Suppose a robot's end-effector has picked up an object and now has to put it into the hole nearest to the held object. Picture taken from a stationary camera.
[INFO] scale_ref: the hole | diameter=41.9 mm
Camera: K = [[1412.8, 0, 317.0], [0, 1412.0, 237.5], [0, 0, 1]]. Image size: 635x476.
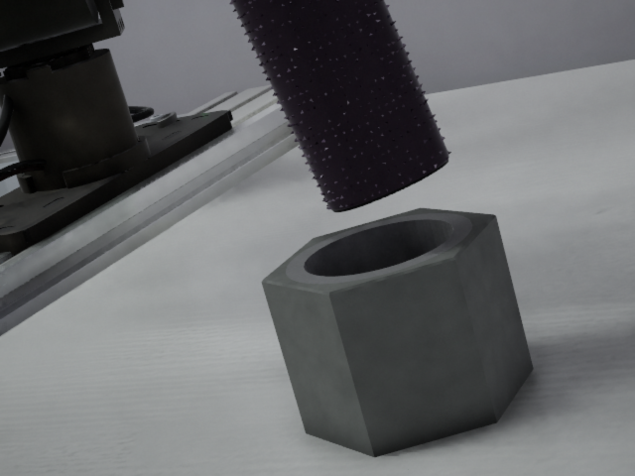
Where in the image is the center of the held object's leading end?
(391, 186)
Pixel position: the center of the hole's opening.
(378, 246)
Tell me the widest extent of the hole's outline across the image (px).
154
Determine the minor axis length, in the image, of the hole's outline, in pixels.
42
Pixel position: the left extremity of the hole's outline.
(303, 266)
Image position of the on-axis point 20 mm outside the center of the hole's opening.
(359, 177)
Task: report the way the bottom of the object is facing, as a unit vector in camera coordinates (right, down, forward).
[0.41, 0.90, 0.14]
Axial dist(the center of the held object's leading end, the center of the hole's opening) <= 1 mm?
No
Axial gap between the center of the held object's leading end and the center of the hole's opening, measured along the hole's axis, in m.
0.016 m
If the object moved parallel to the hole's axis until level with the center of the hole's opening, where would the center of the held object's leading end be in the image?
(405, 241)
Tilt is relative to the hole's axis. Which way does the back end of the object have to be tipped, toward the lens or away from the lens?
Toward the lens
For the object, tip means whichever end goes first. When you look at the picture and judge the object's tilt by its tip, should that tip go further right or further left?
The tip should go further left.
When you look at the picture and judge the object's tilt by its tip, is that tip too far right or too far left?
The tip is too far right.
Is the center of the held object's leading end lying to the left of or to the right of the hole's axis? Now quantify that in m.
0.008 m right
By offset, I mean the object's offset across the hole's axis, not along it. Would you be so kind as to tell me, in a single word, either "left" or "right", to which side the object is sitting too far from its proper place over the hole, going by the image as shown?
right
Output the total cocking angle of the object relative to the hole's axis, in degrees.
11.1
